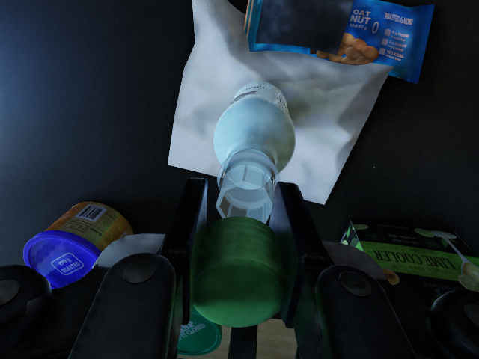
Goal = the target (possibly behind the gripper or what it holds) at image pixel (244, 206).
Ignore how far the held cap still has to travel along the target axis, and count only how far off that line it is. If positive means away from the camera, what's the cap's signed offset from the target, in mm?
+5.7 mm

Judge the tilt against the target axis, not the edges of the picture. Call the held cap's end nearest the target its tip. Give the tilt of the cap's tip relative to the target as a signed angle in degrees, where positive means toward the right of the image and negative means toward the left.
-6°

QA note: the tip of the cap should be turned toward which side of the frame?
Right

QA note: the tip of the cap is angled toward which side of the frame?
Left
